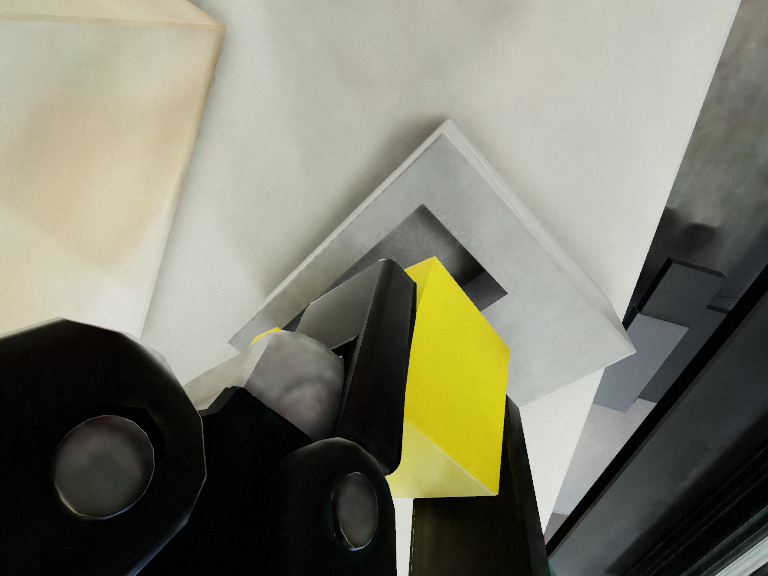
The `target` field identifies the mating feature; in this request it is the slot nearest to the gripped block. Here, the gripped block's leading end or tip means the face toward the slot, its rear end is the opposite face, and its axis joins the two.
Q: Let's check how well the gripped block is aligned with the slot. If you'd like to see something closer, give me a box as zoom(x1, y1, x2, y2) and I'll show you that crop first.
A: zoom(180, 80, 610, 510)
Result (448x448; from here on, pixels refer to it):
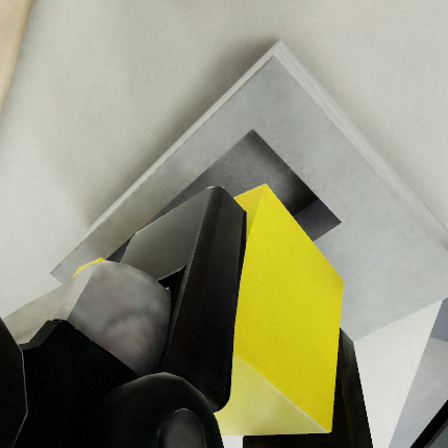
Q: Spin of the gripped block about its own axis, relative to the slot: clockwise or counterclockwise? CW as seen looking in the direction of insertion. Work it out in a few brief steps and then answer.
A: Across its leading end, its midline runs from (155, 231) to (231, 307)
Matched to the slot, that would run from (149, 235) to (238, 305)
So it's rolled about 9° clockwise
Answer: Clockwise
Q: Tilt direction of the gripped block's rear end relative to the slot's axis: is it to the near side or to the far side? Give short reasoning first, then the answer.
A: If it were straight, the gripped block would be seen about 40° from end-on
It's seen about 53° from end-on
Its rear end leans 53 - 40 = 13° to the far side, so its leading end points to the near side
Answer: Far side
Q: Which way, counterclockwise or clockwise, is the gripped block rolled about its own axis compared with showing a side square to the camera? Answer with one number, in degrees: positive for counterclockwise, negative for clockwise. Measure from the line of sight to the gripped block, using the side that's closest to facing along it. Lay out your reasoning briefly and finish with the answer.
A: Across its leading end, its midline runs from (155, 231) to (231, 307)
Square to the camera, that would run from (139, 249) to (251, 294)
So it's rolled about 35° clockwise
Answer: -35
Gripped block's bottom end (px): (195, 271)
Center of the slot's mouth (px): (203, 249)
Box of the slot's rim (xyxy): [91, 127, 342, 336]
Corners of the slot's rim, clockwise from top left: (91, 271), (252, 127), (342, 222), (168, 336)
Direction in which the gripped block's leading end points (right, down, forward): [0.27, -0.66, 0.70]
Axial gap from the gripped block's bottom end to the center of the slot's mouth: 8.6 mm
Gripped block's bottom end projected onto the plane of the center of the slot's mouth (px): (203, 251)
